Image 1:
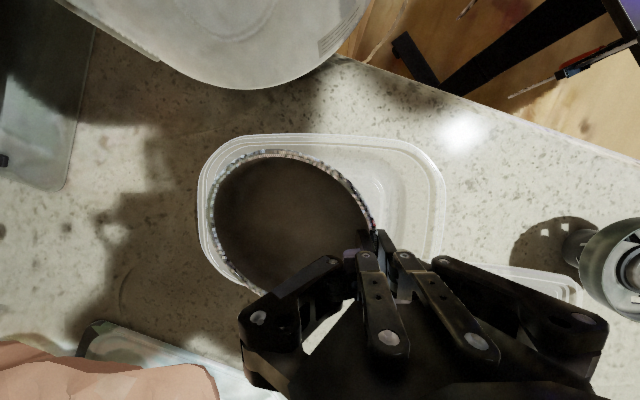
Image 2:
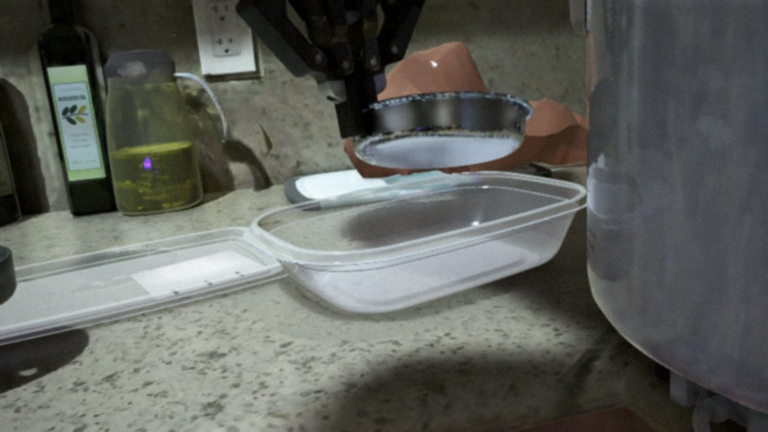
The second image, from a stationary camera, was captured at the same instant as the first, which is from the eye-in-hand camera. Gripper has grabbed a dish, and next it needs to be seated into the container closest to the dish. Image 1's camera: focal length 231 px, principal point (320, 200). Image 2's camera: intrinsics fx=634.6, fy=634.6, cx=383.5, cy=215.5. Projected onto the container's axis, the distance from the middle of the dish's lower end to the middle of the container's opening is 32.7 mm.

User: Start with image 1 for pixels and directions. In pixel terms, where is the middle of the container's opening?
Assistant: (317, 218)
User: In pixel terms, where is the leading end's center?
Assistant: (297, 223)
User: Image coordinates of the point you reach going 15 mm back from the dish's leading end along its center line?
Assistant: (290, 232)
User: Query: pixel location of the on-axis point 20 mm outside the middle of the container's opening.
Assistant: (316, 223)
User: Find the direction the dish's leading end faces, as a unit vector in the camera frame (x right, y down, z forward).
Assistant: [0.25, -0.38, 0.89]
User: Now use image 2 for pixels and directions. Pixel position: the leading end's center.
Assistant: (438, 156)
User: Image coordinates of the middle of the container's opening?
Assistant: (422, 204)
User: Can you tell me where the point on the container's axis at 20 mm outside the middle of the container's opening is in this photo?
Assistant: (420, 177)
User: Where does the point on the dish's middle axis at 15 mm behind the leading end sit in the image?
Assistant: (437, 135)
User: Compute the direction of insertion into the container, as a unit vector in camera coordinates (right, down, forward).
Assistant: [0.08, 0.97, 0.23]
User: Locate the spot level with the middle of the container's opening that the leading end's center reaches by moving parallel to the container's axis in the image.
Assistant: (441, 201)
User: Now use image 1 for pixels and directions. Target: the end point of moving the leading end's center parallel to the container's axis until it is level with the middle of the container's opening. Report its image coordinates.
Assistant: (302, 215)
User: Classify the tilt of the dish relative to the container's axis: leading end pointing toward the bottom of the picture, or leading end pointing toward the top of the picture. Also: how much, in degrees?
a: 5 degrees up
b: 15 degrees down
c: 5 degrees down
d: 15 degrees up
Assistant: d
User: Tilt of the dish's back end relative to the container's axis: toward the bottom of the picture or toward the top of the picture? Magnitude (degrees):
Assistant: 15 degrees down
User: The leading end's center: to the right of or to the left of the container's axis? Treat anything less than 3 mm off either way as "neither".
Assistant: left
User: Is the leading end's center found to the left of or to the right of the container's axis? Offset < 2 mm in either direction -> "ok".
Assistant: left
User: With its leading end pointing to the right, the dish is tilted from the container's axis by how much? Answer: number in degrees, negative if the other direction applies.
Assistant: +12
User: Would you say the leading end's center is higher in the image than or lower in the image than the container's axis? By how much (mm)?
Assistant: 2.5 mm higher
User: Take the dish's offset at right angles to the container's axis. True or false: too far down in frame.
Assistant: False
